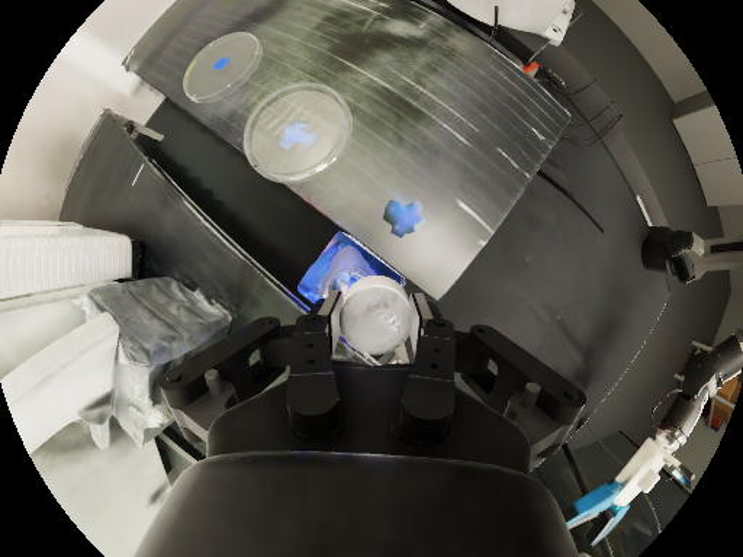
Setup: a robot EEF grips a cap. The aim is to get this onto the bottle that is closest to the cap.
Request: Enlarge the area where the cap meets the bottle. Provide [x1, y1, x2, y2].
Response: [290, 230, 470, 410]
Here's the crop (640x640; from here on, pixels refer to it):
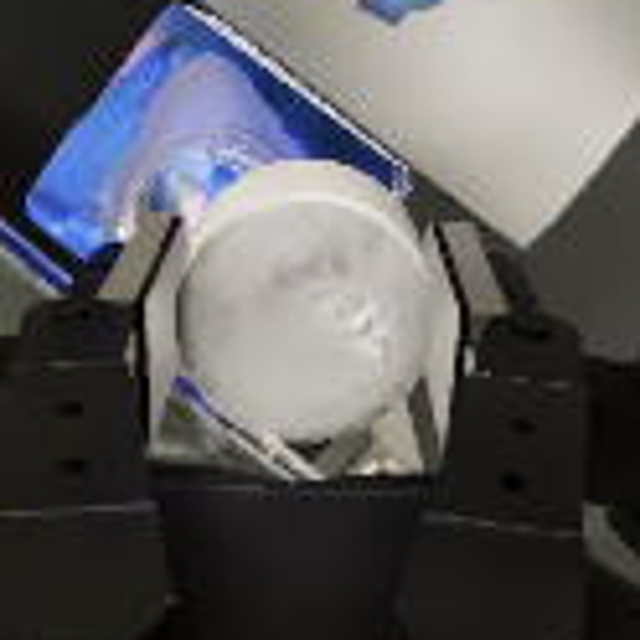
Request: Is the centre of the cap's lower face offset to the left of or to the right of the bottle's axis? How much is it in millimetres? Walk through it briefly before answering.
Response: Leading end at [305, 276], bottle at [202, 237]
Gap along the axis ≈ 23.4 mm
Pushed straight on, it lands at [306, 249]
Its miss has a component of 103.4 px to the right
Scale that way ≈ 5.14 px/mm
Offset = 103.4 / 5.14 = 20.1 mm
So: right, 20.1 mm
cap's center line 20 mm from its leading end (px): [305, 318]
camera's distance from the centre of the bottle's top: 18.4 cm
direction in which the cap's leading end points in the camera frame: [0.02, -0.20, 0.98]
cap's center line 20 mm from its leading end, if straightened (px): [304, 307]
